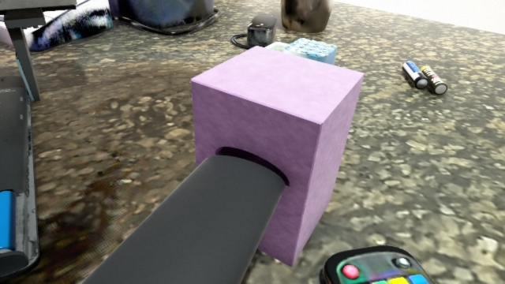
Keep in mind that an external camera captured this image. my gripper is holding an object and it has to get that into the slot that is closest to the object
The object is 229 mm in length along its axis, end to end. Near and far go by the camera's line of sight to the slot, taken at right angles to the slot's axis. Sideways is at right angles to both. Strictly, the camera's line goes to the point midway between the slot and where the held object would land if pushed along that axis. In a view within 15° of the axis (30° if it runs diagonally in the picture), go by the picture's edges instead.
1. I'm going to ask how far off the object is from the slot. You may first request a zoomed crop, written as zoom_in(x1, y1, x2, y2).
zoom_in(70, 4, 350, 284)
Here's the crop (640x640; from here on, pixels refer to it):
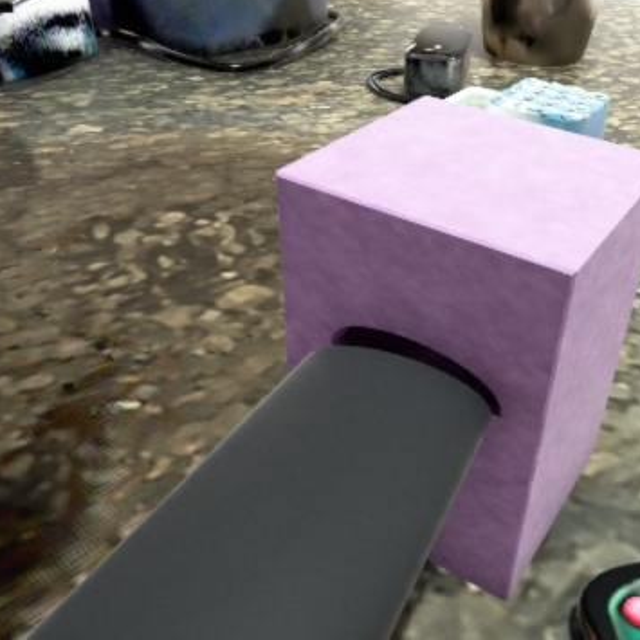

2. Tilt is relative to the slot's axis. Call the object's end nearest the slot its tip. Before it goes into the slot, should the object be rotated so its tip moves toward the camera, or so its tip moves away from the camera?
It should be rotated so its tip moves toward the camera.

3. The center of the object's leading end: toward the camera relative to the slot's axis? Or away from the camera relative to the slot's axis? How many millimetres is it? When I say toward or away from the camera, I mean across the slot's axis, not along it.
0.5 mm toward

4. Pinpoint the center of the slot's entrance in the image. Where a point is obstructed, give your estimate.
[412, 360]

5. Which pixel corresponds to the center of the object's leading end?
[397, 373]

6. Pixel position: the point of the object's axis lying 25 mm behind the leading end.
[341, 447]

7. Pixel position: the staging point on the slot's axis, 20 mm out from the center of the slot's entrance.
[353, 418]

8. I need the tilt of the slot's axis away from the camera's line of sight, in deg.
47

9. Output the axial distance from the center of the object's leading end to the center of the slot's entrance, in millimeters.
5.6

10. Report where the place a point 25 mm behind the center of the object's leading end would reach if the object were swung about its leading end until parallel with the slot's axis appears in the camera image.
[316, 452]

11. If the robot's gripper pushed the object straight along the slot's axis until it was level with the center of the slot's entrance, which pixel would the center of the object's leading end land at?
[412, 358]

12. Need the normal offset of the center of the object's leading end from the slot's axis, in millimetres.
0.5
